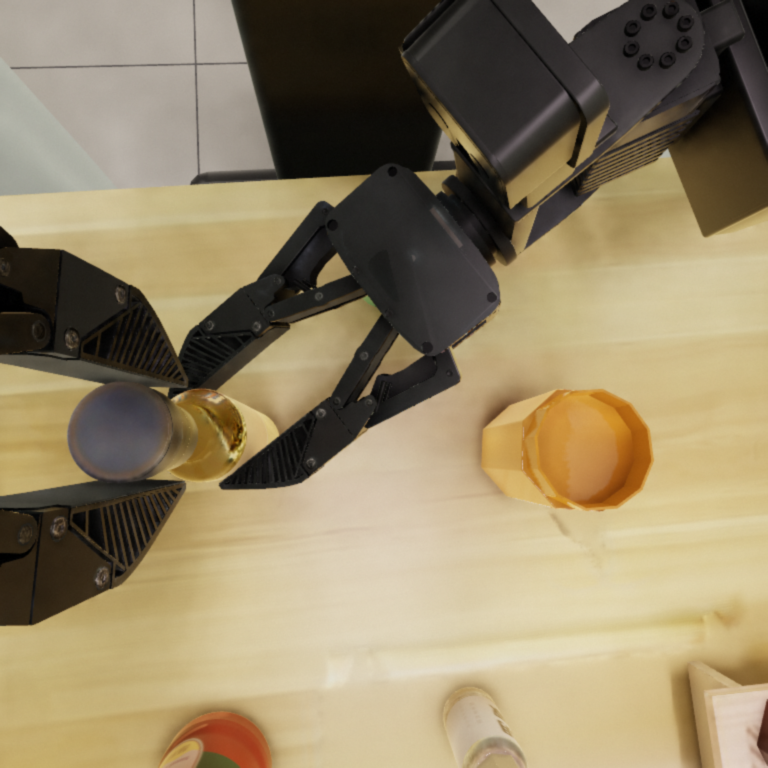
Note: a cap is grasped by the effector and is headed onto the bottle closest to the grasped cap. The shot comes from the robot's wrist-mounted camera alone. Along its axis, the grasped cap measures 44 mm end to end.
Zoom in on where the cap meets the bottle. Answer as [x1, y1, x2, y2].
[90, 370, 230, 510]
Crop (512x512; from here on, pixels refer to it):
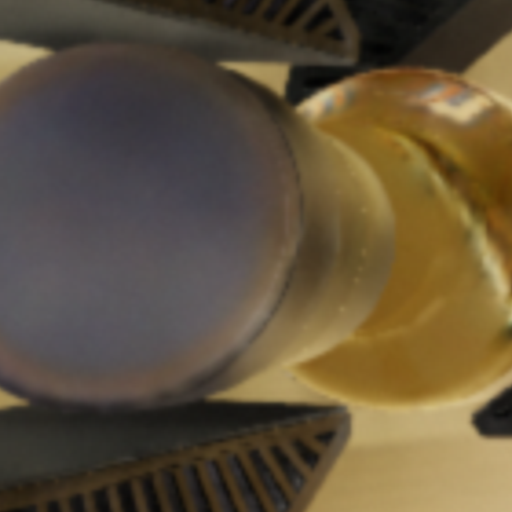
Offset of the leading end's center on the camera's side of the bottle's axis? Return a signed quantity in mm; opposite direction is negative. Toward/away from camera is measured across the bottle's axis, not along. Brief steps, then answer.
Leading end at (273, 245), bottle at (331, 228)
Gap along the axis ≈ 12.5 mm
Pushed straight on, it lands at (310, 249)
Its miss has a component of 16.0 px away from the camera
Scale that way ≈ 8.69 px/mm
Offset = 16.0 / 8.69 = 1.8 mm
Answer: -1.8
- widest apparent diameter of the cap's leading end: 253 px
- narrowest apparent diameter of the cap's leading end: 235 px
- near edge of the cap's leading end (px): (396, 261)
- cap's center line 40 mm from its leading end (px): (130, 232)
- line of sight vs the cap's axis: 17°
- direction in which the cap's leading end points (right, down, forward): [-0.08, 0.13, 0.99]
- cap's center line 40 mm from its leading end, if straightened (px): (120, 227)
